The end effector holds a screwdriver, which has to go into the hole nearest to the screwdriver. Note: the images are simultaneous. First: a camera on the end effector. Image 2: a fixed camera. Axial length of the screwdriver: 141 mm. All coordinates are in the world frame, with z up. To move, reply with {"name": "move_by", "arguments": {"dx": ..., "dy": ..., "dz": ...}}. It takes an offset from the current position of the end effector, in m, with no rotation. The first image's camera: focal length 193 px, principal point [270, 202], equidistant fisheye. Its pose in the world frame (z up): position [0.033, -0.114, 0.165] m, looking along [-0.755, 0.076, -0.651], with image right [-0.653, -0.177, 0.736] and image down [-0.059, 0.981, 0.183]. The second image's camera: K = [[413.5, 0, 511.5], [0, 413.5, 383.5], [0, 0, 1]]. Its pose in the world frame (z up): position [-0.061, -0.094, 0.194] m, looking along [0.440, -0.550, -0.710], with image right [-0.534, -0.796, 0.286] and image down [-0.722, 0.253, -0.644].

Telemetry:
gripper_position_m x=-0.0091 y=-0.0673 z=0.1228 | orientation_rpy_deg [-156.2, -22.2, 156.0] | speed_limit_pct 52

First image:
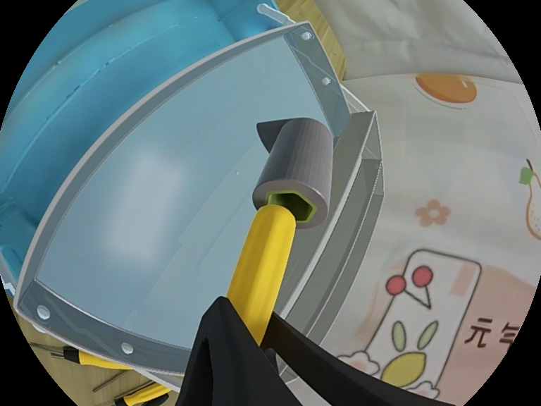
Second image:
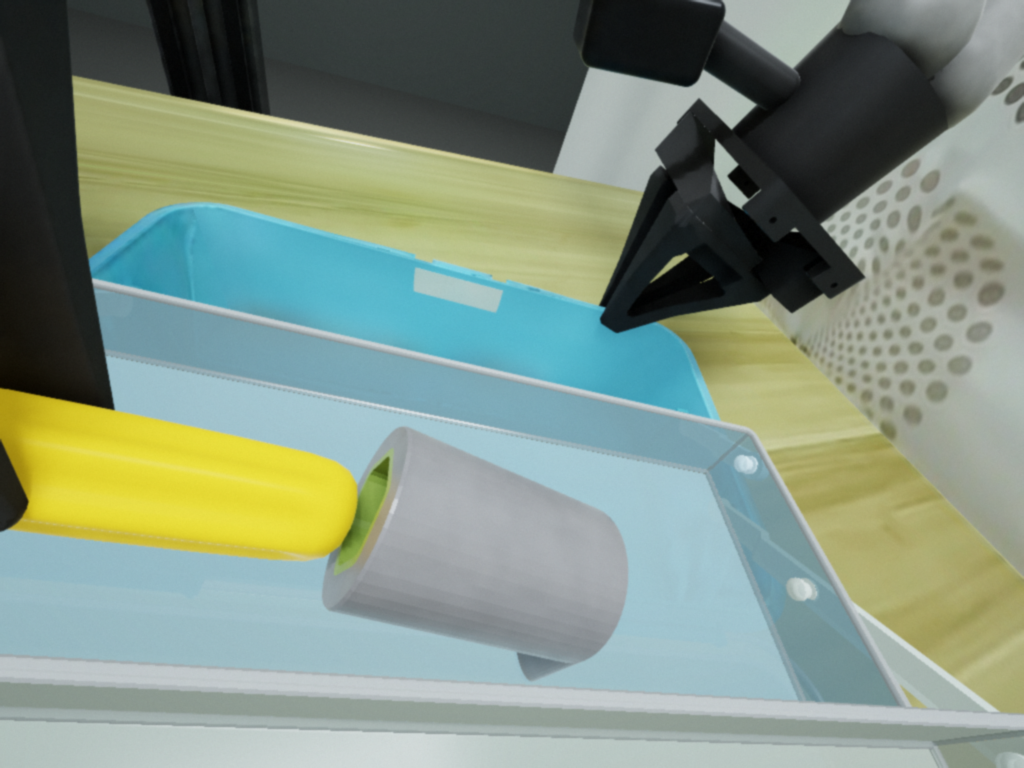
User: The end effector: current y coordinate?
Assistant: -0.0673
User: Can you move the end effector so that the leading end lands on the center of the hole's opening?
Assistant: {"name": "move_by", "arguments": {"dx": -0.0016, "dy": -0.0016, "dz": 0.0040}}
